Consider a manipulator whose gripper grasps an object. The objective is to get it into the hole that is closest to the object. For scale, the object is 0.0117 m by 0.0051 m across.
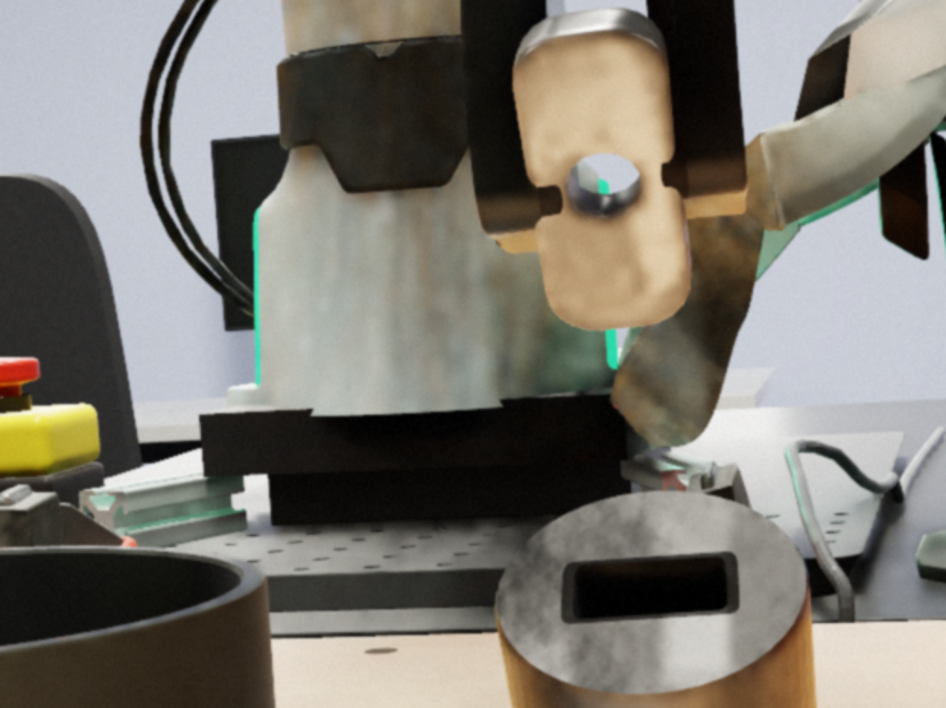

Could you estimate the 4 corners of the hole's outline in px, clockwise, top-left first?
(574, 565), (725, 555), (727, 609), (572, 619)
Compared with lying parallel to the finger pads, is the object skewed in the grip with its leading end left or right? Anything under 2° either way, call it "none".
none
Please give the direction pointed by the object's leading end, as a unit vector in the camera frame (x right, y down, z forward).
[0.19, 0.82, 0.54]
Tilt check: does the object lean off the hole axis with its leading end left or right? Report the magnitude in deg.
right, 1.0°
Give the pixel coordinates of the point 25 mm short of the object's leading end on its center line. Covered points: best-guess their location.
(584, 25)
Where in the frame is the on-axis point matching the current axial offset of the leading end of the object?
(613, 287)
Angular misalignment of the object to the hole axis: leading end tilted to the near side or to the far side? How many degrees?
near side, 6.3°
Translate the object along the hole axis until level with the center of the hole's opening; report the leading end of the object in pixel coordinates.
(659, 618)
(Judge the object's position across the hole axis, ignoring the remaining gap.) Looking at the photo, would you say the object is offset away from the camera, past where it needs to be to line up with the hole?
No
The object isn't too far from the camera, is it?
No, it isn't.
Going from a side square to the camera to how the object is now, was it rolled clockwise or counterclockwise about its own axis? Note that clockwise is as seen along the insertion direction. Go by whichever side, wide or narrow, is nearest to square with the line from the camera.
clockwise
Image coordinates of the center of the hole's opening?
(649, 587)
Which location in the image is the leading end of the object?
(624, 316)
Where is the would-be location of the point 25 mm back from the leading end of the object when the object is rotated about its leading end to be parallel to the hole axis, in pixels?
(591, 39)
